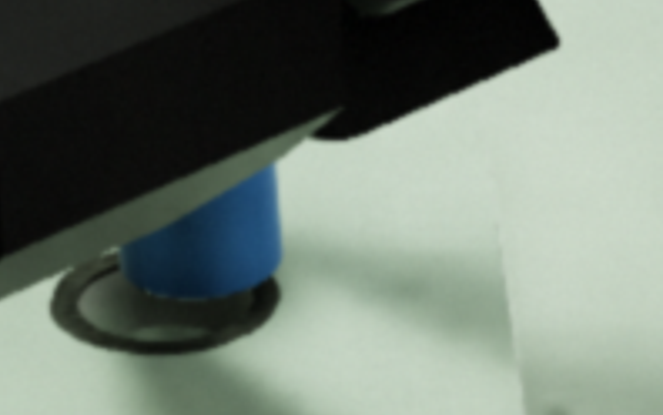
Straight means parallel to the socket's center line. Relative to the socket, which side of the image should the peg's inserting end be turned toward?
Left
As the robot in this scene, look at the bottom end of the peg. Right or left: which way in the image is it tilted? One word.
right
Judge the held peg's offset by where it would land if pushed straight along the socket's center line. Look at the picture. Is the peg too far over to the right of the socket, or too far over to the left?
right
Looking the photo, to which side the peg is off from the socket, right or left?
Right
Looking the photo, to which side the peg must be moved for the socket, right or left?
Left
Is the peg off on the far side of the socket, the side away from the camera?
Yes
